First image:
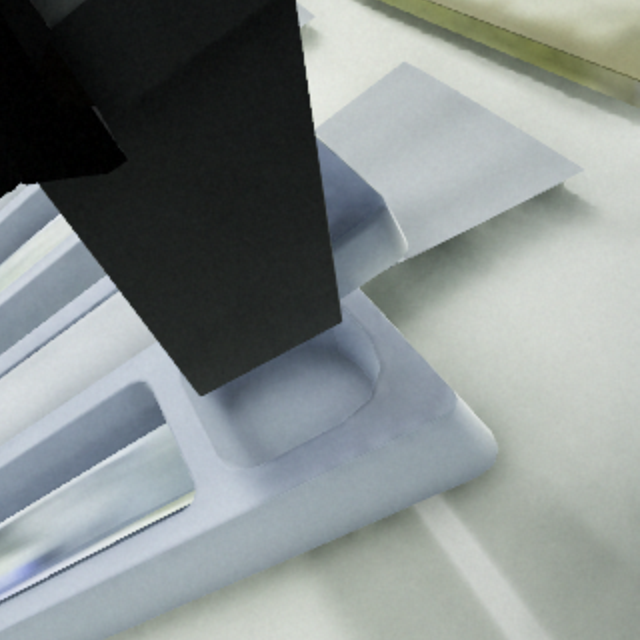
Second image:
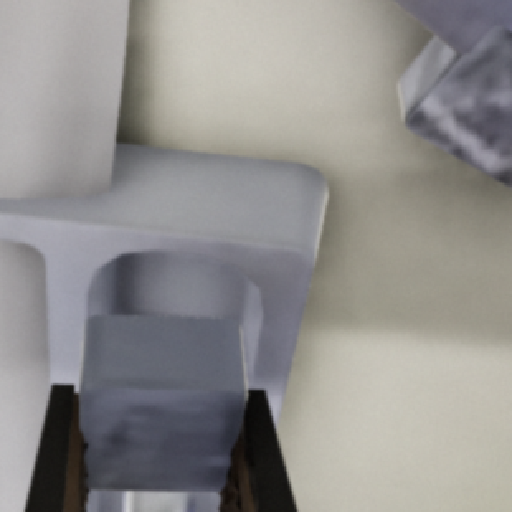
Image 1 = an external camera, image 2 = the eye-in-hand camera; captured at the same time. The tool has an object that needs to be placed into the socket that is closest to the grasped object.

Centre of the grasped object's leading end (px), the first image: (287, 262)
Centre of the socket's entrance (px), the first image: (264, 376)
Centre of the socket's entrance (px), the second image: (172, 331)
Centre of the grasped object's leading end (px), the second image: (158, 367)
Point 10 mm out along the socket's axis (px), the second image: (167, 364)
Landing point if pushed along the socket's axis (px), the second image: (173, 273)
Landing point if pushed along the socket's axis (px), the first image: (331, 332)

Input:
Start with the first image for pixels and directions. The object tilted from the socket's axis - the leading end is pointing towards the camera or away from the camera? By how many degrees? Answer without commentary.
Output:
Away, 7.6°

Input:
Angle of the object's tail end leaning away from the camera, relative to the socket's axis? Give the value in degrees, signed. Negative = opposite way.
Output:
-7.6

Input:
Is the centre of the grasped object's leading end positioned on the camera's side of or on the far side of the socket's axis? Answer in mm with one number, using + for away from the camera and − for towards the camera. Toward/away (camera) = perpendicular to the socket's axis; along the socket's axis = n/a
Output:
0.7

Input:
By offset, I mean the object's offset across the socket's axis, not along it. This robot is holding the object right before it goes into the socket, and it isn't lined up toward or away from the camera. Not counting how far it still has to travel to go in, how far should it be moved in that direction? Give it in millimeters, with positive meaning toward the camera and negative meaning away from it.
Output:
+0.7 mm

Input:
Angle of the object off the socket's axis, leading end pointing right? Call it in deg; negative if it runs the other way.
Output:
5.0

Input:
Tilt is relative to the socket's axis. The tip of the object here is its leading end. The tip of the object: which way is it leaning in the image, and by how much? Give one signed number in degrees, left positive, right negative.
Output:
-5.0°

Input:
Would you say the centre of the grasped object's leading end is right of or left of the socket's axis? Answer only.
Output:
Right

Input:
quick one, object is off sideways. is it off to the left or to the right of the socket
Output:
to the right

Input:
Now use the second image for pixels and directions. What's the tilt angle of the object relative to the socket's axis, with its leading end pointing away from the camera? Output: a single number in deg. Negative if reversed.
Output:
-4.5

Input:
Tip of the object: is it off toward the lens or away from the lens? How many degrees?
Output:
Toward the lens, 4.5°
